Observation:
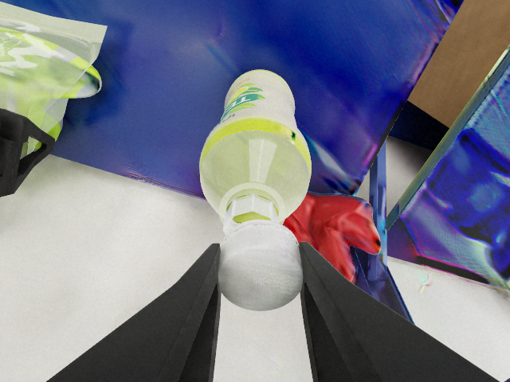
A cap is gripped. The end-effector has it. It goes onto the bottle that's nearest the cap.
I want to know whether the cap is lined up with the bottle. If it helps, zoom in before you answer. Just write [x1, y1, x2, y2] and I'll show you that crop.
[180, 190, 310, 320]
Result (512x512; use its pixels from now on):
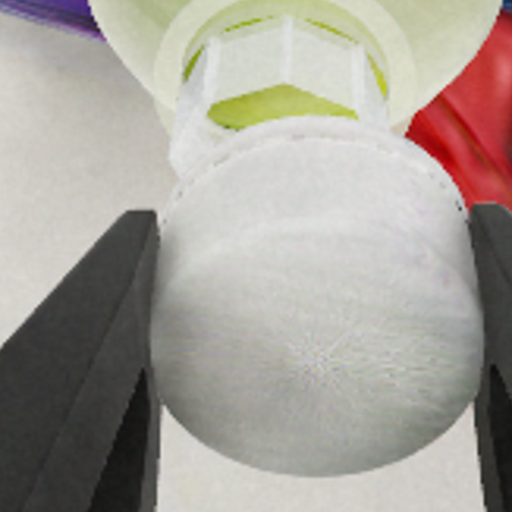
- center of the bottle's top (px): (281, 163)
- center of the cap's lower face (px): (315, 246)
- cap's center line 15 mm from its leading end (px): (316, 354)
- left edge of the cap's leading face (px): (159, 243)
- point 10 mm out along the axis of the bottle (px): (278, 224)
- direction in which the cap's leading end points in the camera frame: [0.01, -0.46, 0.89]
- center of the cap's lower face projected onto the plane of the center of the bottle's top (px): (315, 150)
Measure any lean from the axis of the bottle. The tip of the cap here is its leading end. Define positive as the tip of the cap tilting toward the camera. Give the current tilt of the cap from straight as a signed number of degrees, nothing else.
-4
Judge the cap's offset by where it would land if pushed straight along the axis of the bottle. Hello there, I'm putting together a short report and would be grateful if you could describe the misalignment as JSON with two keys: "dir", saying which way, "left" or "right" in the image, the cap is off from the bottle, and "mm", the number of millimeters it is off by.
{"dir": "right", "mm": 3.8}
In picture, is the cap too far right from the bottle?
Yes
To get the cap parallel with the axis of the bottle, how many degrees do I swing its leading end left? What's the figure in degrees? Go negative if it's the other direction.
0
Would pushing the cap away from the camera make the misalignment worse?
No
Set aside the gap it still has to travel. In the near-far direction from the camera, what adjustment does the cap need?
Move it farther from the camera.
